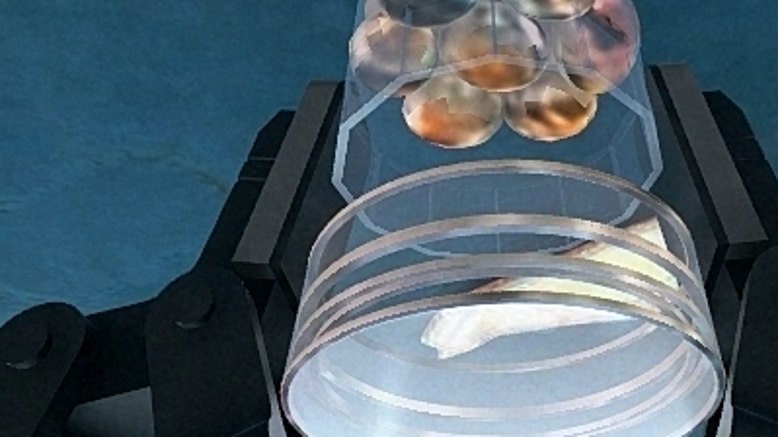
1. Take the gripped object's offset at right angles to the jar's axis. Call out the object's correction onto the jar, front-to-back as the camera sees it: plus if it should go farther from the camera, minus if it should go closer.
-8.9 mm
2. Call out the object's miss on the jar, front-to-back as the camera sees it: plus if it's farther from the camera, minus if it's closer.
+8.9 mm
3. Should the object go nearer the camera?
Yes
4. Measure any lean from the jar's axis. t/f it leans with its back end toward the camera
true
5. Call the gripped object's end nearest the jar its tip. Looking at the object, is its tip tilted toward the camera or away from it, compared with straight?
away
